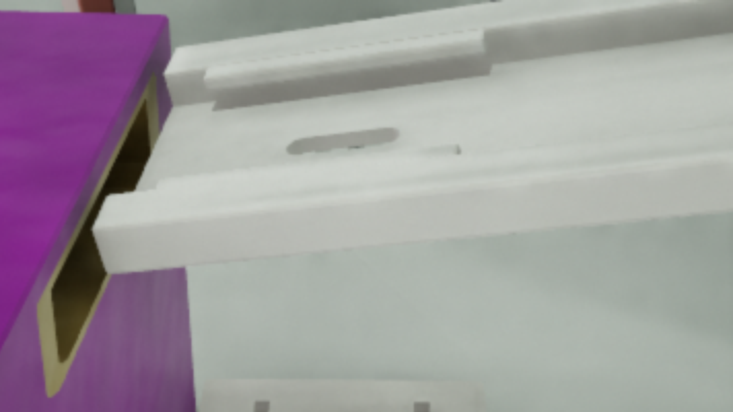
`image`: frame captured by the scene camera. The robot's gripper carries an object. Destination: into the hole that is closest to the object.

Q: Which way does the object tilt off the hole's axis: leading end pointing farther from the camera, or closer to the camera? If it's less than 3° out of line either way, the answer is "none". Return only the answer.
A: farther

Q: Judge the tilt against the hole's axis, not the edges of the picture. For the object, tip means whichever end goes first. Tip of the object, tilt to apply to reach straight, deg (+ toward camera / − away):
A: 7°

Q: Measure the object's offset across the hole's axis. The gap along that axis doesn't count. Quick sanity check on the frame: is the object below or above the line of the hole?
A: Above

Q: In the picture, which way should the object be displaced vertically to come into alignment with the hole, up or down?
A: Down

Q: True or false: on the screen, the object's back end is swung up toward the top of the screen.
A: True

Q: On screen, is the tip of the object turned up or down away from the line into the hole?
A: down

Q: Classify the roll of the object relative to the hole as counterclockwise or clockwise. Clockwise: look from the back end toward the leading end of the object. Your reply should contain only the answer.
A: counterclockwise

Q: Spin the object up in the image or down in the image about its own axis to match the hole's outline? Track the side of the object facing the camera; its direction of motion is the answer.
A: up

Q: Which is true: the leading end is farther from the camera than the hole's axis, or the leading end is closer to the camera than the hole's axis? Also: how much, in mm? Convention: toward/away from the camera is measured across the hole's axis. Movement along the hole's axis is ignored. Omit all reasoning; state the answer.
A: 3.5 mm farther

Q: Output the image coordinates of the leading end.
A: (143, 155)

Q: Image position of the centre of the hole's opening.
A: (105, 227)

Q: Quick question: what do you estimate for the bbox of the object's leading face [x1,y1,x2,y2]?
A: [90, 46, 189, 278]

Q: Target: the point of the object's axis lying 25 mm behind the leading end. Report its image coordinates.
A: (355, 129)

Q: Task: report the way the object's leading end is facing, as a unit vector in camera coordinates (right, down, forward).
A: [-0.92, 0.08, 0.38]

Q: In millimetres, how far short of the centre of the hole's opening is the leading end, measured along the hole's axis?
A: 3.1 mm

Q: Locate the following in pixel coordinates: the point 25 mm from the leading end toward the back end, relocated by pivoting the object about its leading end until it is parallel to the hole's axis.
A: (360, 165)

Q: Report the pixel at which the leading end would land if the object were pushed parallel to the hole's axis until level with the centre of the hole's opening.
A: (117, 154)

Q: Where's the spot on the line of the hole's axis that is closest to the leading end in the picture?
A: (132, 229)
